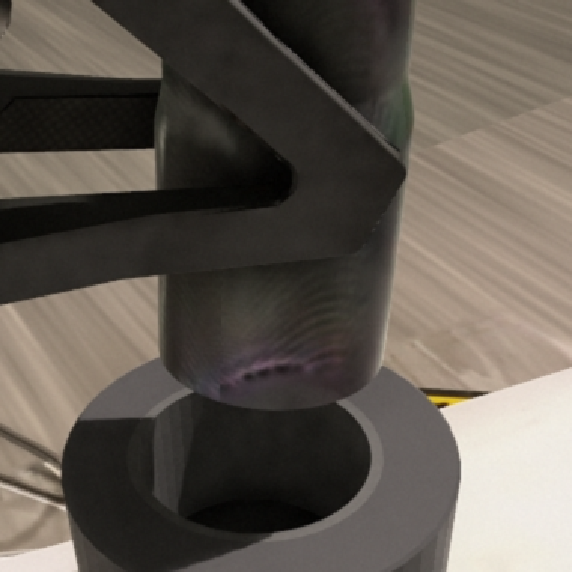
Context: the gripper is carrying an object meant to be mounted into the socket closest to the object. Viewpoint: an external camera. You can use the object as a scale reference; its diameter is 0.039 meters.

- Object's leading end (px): (268, 347)
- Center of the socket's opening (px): (251, 451)
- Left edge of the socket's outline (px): (137, 453)
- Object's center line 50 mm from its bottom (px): (282, 67)
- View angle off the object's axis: 57°
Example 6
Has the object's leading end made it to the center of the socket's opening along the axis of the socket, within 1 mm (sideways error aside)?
No
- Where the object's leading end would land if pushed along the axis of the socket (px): (269, 451)
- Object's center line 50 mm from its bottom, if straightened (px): (264, 78)
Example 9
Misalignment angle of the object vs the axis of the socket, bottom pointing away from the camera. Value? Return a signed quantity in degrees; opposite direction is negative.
-4
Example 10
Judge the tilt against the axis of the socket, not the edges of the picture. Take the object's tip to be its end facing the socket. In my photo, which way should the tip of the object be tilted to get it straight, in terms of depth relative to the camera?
Away from the camera
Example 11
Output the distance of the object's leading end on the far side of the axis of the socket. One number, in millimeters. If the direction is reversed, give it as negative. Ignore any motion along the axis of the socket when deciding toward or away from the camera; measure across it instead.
-0.1
